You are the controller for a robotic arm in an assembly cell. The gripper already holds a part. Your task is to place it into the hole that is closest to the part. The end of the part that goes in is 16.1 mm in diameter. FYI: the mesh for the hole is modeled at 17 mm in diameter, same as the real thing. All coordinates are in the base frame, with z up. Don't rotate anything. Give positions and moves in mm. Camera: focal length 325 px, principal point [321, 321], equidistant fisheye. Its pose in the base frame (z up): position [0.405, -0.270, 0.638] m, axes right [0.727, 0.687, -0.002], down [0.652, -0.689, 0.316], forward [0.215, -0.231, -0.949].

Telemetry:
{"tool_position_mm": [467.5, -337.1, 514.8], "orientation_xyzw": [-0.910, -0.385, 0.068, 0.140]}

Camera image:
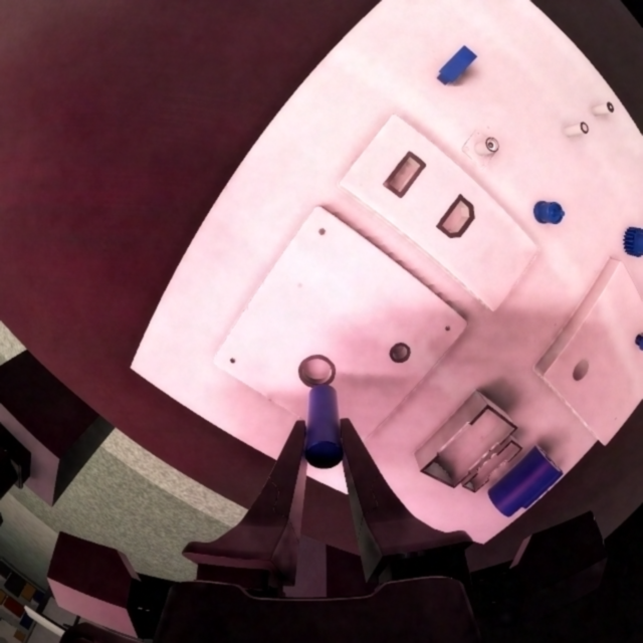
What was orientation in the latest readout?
[-0.910, -0.385, 0.068, 0.140]
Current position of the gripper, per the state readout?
[467.5, -337.1, 514.8]
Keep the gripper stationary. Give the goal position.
[467.5, -337.1, 514.8]
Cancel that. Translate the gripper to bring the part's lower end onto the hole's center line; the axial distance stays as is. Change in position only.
[-6.8, 2.1, 0.0]
